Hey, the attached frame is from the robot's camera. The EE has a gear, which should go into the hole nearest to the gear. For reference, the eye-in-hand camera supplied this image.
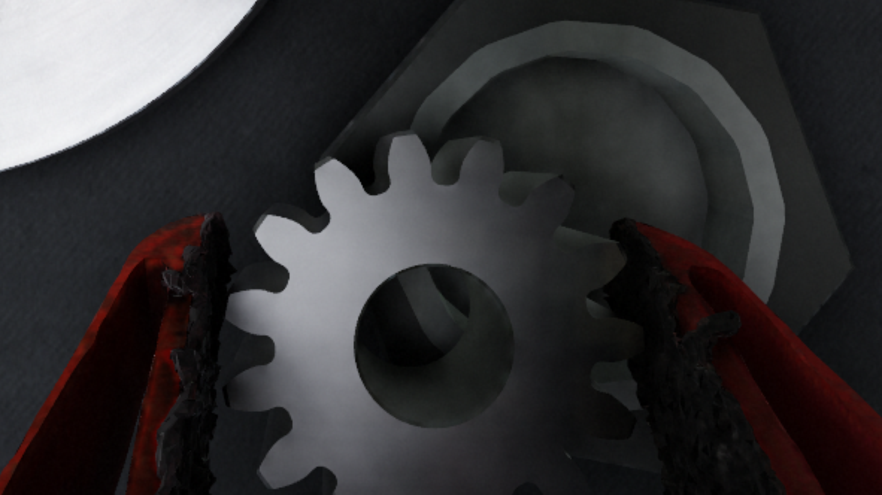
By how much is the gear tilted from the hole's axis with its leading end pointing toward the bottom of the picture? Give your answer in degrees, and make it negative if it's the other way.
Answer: 4
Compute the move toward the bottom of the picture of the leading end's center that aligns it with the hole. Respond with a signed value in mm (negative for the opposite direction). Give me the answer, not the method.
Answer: -10
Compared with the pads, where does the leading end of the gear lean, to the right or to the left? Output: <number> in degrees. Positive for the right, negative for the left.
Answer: 0
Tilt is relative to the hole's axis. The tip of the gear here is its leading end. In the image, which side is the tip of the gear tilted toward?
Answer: Left
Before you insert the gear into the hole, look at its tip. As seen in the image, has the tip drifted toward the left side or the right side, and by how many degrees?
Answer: The left side, 2 degrees
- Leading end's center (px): [409, 304]
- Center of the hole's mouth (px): [585, 217]
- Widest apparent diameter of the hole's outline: 336 px
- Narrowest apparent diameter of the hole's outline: 330 px
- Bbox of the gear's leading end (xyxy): [242, 136, 574, 477]
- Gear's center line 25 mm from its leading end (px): [433, 344]
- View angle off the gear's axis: 10°
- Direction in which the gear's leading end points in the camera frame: [-0.01, 0.10, 0.99]
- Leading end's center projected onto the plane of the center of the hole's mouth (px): [407, 297]
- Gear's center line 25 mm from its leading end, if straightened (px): [425, 363]
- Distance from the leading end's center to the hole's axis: 25 mm
